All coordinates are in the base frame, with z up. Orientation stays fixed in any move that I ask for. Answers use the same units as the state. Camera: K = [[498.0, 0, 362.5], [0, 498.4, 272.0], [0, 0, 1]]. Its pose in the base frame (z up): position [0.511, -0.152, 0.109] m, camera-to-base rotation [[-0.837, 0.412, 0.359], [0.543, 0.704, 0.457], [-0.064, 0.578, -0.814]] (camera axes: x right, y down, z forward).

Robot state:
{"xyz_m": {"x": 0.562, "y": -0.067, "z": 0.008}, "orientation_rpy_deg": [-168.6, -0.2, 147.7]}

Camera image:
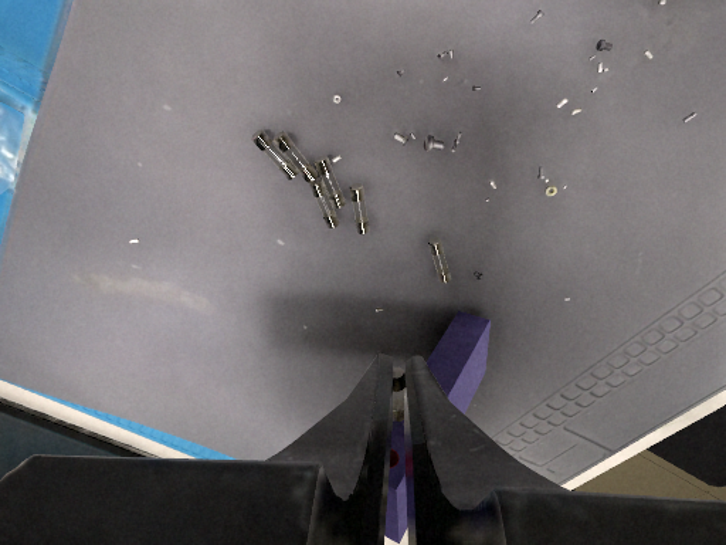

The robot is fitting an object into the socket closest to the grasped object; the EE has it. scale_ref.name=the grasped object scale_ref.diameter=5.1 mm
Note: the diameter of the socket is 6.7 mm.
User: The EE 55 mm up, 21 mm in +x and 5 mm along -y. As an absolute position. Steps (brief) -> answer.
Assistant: Now at {"x": 0.562, "y": -0.067, "z": 0.008}
Move by {"x": 0.021, "y": -0.005, "z": 0.055}
x: 0.562 + 0.021 = 0.583
y: -0.067 - 0.005 = -0.072
z: 0.008 + 0.055 = 0.063
=> {"x": 0.583, "y": -0.072, "z": 0.063}
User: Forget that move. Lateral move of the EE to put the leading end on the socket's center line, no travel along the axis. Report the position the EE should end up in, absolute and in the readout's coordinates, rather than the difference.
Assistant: {"x": 0.565, "y": -0.069, "z": 0.013}
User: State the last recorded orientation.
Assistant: [-168.6, -0.2, 147.7]
